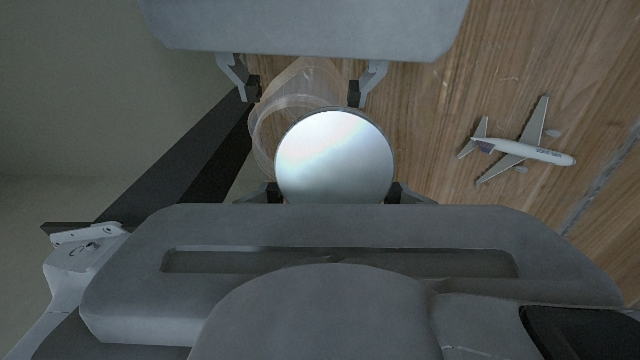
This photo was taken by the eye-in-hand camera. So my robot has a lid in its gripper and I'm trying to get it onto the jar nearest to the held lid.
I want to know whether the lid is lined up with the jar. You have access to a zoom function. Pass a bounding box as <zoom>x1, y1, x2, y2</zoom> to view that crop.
<zoom>240, 10, 490, 260</zoom>
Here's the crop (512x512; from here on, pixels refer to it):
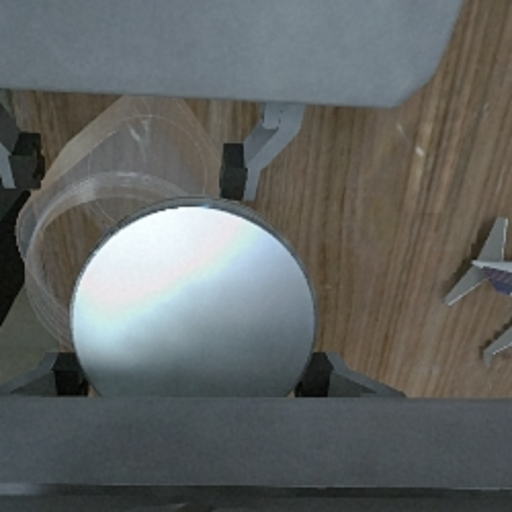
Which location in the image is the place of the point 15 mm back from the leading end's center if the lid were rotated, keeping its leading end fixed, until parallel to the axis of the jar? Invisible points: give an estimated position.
[191, 341]
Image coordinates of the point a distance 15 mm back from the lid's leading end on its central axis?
[191, 331]
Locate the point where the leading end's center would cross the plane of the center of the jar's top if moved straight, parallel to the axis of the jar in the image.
[192, 290]
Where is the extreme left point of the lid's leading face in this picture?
[75, 301]
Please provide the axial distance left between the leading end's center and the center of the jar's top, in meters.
0.0182 m
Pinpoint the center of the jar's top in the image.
[122, 289]
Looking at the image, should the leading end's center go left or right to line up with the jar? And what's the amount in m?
left, 0.0268 m
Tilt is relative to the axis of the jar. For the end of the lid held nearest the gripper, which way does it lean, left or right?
left
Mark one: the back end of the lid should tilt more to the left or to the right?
right
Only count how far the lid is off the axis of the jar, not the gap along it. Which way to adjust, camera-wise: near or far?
Far.
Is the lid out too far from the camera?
No
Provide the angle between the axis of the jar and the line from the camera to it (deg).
31°
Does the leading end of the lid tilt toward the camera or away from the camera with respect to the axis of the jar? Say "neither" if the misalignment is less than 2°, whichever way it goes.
away
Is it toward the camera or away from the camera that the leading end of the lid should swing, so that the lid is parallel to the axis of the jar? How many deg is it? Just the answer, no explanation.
toward, 13°
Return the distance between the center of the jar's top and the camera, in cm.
20.2 cm
